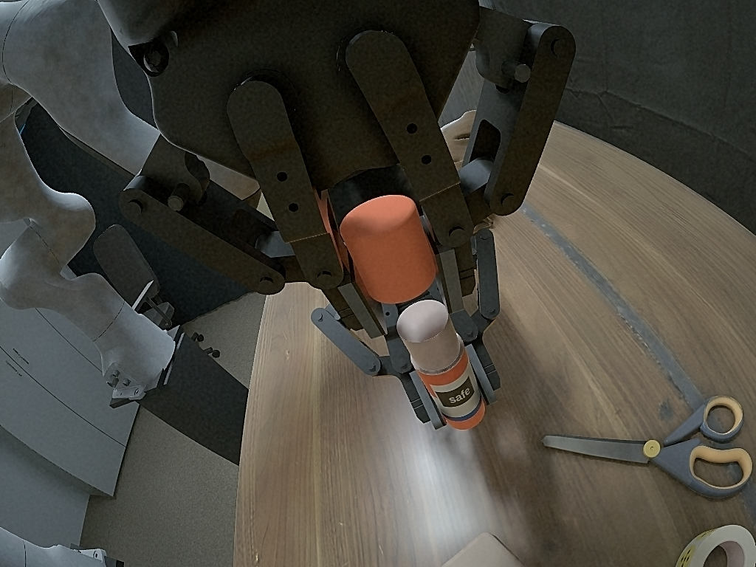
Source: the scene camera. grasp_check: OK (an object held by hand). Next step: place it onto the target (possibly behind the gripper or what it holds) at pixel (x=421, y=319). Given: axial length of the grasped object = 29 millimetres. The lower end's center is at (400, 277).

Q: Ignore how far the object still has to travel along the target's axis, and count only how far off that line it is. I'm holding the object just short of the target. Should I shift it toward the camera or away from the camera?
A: I should shift it away from the camera.

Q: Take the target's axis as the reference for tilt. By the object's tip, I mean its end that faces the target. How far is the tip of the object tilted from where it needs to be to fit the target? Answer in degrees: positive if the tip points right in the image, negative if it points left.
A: -4°

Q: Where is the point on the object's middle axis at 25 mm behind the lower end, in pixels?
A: (379, 223)

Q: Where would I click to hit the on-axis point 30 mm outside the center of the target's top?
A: (397, 270)

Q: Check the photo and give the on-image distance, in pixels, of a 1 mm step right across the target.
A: 2.3

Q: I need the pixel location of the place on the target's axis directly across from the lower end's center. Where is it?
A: (399, 274)

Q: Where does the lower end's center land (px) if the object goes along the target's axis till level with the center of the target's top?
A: (423, 323)
